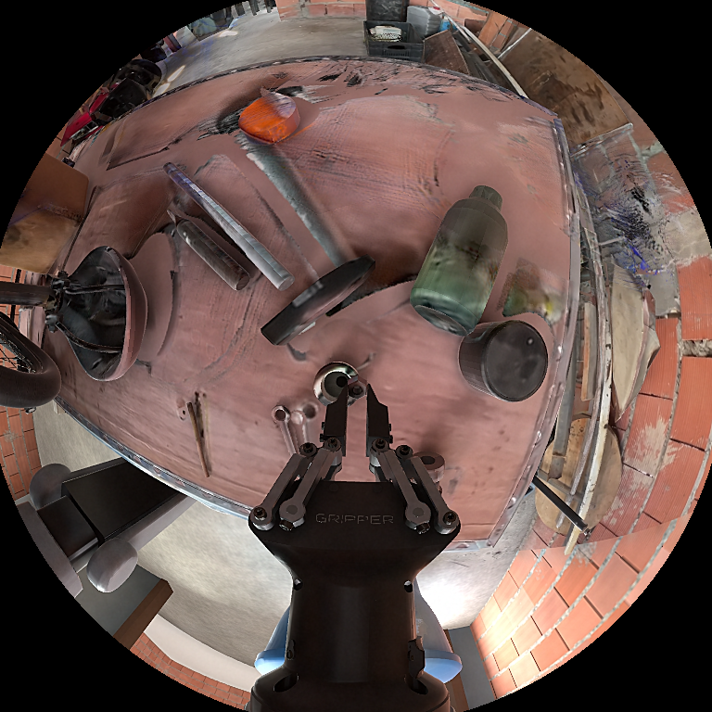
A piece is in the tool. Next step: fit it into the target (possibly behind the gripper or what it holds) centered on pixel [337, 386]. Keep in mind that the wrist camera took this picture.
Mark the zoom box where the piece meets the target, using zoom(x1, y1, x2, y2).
zoom(300, 320, 420, 440)
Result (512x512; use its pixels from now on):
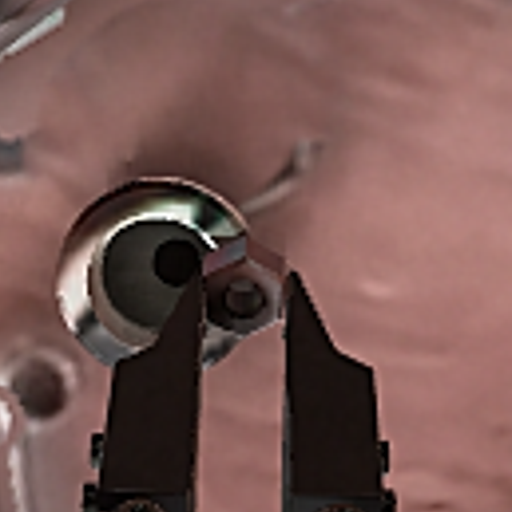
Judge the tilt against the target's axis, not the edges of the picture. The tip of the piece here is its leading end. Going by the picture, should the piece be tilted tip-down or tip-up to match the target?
tip-down
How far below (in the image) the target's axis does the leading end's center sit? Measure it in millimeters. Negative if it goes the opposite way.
-2
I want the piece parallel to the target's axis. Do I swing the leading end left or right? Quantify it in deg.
Right, 1 deg
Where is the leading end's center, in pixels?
(243, 275)
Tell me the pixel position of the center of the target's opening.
(157, 283)
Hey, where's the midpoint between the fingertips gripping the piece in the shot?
(244, 268)
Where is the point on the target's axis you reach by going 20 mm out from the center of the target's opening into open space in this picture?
(144, 302)
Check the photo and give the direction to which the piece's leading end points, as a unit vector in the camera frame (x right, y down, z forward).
[0.01, -0.33, 0.94]
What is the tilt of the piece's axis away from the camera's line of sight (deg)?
26 deg
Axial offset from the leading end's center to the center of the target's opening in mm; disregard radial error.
Can't tell exactly from nearly end-on: about 0 to 19 mm. A look from the side would help.
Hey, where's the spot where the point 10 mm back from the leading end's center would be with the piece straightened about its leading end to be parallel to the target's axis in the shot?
(242, 284)
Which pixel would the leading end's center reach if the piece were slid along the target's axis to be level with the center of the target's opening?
(244, 270)
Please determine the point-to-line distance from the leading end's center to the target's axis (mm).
16 mm
